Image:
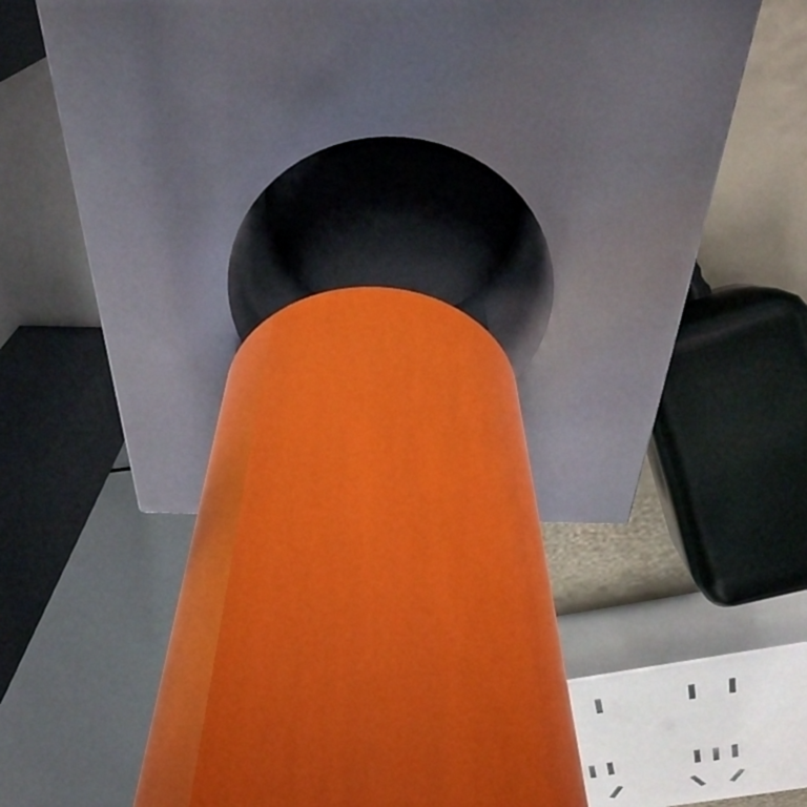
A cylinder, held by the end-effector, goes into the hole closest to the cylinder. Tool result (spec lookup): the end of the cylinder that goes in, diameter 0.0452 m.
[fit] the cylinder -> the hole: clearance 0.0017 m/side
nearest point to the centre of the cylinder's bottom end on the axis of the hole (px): [390, 315]
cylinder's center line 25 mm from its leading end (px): [369, 529]
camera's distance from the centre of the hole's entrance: 12.4 cm

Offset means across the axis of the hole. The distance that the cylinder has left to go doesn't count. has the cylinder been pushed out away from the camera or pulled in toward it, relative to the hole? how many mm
pushed out away from the camera, 15.6 mm

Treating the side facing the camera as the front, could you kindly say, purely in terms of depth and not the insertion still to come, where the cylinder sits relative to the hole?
Behind it
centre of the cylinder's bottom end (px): [372, 402]
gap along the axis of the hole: 5.0 mm
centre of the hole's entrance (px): [390, 299]
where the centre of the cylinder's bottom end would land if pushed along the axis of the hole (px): [373, 385]

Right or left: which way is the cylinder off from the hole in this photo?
It's off to the left.

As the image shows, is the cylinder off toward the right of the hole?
No

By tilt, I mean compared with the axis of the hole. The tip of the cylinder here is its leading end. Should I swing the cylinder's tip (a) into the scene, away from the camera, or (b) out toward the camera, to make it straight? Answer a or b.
a

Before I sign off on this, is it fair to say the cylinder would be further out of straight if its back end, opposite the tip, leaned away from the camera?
Yes

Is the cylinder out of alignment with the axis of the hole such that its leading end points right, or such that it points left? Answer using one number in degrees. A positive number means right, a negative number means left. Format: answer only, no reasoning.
-1
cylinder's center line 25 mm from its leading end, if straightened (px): [367, 508]
